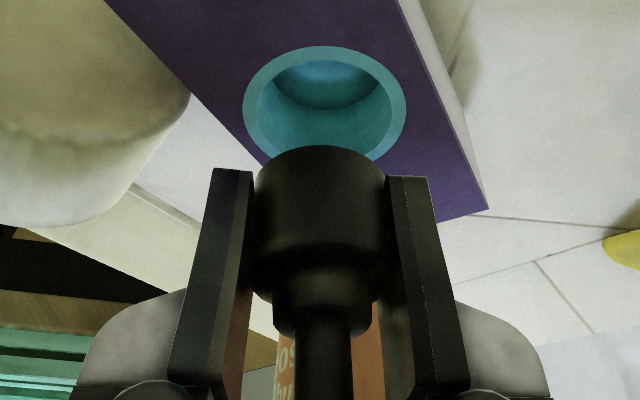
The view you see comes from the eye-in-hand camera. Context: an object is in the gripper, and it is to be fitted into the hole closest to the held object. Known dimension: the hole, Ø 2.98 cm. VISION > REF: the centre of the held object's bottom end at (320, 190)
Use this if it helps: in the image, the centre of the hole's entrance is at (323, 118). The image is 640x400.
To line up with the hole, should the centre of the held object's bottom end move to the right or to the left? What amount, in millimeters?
0.1 mm right
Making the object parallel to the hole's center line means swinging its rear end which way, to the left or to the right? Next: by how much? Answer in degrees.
1.1° left
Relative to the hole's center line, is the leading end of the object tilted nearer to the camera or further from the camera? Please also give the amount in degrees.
0.5° further
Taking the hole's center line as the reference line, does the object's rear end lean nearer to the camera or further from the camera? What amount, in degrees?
0.5° nearer
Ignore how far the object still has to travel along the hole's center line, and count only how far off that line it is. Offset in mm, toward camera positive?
-4.3 mm
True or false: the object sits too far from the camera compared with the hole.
True
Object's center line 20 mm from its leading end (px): (319, 277)
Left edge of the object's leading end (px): (254, 189)
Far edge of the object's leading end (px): (319, 229)
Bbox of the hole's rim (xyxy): [256, 60, 391, 164]
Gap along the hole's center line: 17.3 mm
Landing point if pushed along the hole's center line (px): (322, 132)
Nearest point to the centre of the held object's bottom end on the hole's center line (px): (321, 176)
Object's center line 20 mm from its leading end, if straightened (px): (316, 277)
